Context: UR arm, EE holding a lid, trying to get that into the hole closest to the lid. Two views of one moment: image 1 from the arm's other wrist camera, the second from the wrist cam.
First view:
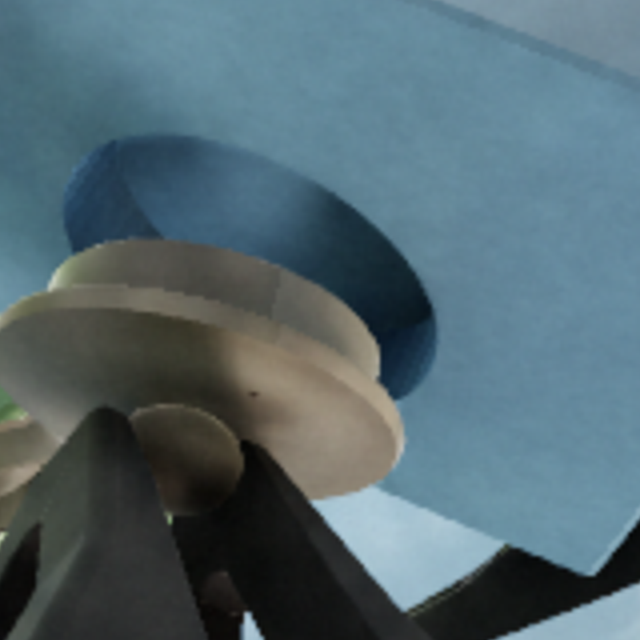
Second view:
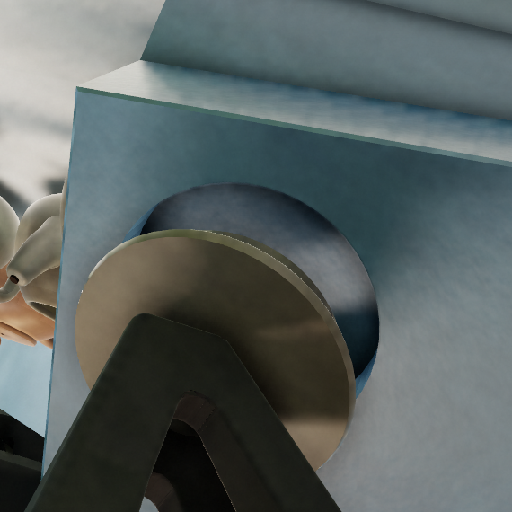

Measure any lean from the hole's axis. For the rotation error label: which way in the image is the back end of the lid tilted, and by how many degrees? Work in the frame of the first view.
Right, 12°
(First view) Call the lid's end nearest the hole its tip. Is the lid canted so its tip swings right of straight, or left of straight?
Left
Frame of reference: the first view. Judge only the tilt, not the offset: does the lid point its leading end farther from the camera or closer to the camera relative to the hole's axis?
Closer
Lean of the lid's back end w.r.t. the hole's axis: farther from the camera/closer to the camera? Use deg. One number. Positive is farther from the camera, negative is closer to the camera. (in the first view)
4
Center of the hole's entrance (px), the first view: (243, 284)
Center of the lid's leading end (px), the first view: (214, 328)
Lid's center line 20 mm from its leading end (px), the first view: (164, 496)
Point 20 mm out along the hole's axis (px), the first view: (161, 426)
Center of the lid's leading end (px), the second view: (230, 332)
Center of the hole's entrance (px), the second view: (237, 317)
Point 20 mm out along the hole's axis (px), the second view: (204, 366)
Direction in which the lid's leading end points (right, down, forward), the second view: [0.42, -0.39, 0.82]
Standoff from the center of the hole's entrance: 6.9 mm
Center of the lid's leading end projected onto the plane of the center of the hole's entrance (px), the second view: (240, 317)
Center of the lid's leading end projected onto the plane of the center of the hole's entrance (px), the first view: (241, 281)
